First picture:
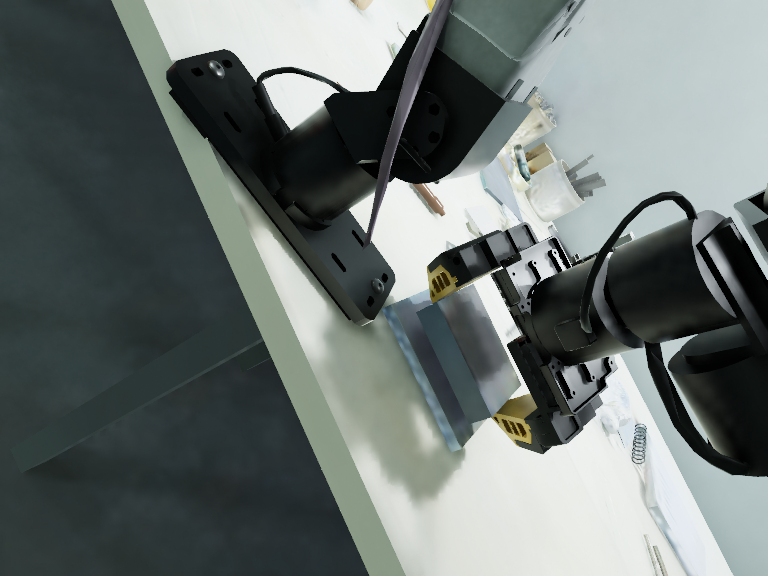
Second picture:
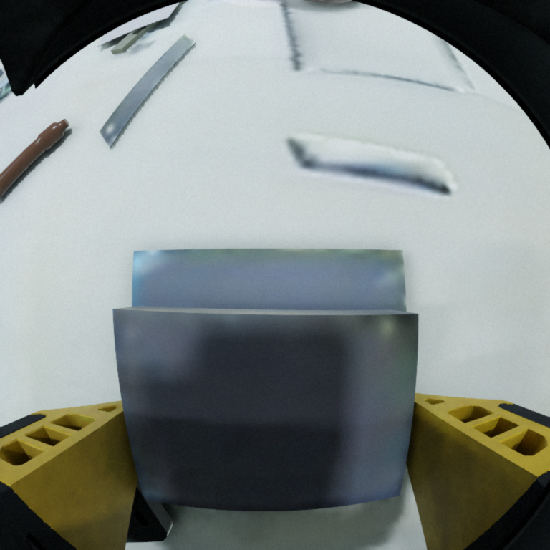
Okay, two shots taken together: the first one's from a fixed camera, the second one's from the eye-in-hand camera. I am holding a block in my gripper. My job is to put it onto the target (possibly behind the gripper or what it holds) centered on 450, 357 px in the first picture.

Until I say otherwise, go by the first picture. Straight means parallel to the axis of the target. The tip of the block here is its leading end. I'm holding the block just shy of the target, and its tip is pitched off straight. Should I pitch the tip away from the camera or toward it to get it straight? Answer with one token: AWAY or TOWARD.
TOWARD
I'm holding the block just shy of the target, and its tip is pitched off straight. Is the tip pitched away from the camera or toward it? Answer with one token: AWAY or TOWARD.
AWAY
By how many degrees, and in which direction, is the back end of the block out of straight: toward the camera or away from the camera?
4°, toward the camera
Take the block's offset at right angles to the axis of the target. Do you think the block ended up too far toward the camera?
Yes
